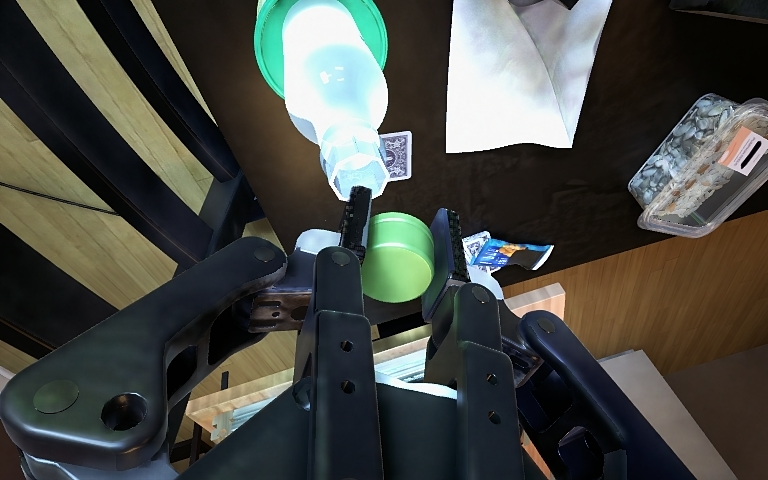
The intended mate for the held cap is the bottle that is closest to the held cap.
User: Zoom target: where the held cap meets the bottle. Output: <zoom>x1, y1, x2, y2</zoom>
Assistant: <zoom>240, 60, 470, 290</zoom>
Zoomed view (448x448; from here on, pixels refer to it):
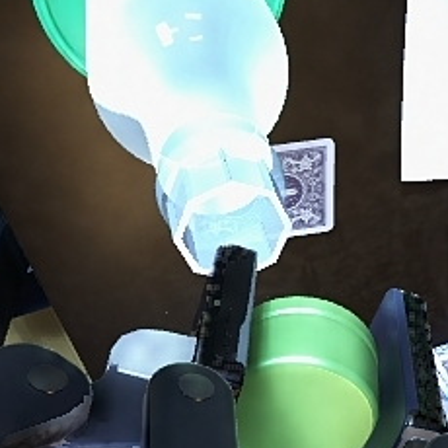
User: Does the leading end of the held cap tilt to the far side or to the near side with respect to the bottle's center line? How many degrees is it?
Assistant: 6 deg to the far side
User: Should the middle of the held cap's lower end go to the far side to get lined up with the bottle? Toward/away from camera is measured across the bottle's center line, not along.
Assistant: No
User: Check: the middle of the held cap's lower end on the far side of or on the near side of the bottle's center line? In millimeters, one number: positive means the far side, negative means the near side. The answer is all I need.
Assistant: 14.4
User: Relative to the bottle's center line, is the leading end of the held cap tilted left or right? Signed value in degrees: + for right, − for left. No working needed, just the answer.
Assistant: 14
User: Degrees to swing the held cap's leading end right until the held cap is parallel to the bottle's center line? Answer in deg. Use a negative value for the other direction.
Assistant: -14
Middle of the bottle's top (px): (233, 232)
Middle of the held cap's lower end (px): (300, 357)
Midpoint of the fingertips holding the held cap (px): (304, 312)
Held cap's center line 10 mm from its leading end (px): (298, 396)
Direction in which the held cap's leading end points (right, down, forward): [0.06, -0.65, 0.76]
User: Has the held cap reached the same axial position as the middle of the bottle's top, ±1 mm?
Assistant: No
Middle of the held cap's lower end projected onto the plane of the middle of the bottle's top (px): (276, 282)
